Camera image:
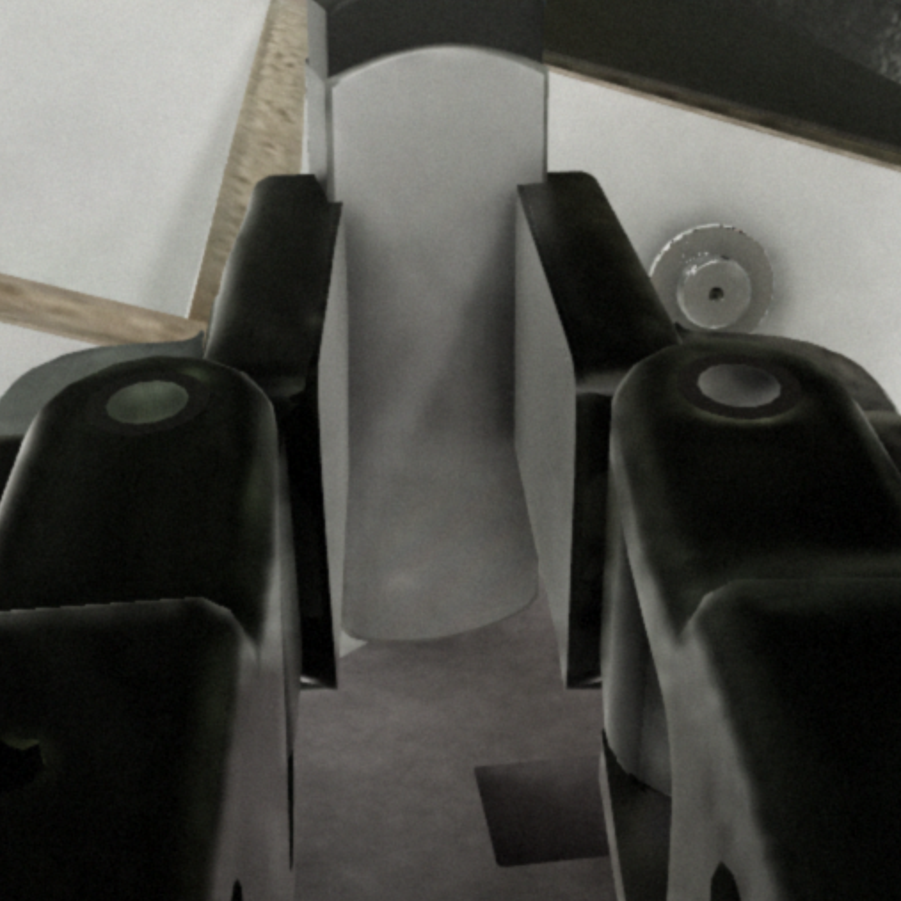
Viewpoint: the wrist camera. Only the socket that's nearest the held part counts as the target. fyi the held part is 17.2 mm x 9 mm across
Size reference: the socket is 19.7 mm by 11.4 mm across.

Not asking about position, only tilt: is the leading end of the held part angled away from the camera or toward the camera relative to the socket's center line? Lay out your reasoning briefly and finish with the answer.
If it were straight, the held part would be seen about 58° from end-on
It's seen about 56° from end-on
Its back end leans 58 - 56 = 2° toward the camera, so its leading end points away from the camera
=> away

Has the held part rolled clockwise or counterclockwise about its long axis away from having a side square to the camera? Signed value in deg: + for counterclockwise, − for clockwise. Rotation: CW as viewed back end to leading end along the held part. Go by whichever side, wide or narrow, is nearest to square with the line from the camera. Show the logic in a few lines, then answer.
Across its leading end, its midline runs from (344, 625) to (512, 597)
Square to the camera, that would run from (342, 613) to (516, 609)
So it's rolled about 14° counterclockwise
=> +14

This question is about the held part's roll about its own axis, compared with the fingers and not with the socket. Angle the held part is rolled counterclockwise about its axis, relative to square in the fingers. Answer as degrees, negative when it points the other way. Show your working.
Across its leading end, its midline runs from (344, 625) to (512, 597)
Square in the fingers, that would run from (342, 614) to (516, 608)
So it's rolled about 13° counterclockwise
=> +13

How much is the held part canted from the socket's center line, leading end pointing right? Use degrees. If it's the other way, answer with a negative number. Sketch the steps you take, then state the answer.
Leading end at (429, 611)
50 mm back along its center line: (424, 40)
If it were straight, that would be at (433, 37)
The difference has a component of 7.1 px left
At about 13.0 px/mm, that's 7.1 / 13.0 = 0.5 mm
Its back end leans asin(0.5 / 50) = 1° that way, so its leading end points right
=> +1

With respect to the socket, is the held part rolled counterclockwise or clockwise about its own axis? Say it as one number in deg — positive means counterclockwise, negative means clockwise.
+7

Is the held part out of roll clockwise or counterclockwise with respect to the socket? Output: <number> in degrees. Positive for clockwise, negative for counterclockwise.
-7

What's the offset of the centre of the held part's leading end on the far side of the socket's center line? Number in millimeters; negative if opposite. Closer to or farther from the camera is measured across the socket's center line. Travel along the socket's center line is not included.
+11.8

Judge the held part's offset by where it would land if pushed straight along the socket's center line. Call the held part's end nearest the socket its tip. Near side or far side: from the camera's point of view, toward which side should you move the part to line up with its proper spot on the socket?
Near side

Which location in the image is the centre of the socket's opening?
(606, 802)

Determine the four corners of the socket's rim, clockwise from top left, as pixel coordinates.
(473, 767), (702, 744), (749, 840), (497, 868)

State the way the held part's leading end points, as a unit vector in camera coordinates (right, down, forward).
[0.00, 0.96, 0.29]

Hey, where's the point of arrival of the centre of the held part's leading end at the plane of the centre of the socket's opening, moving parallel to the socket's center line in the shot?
(429, 703)
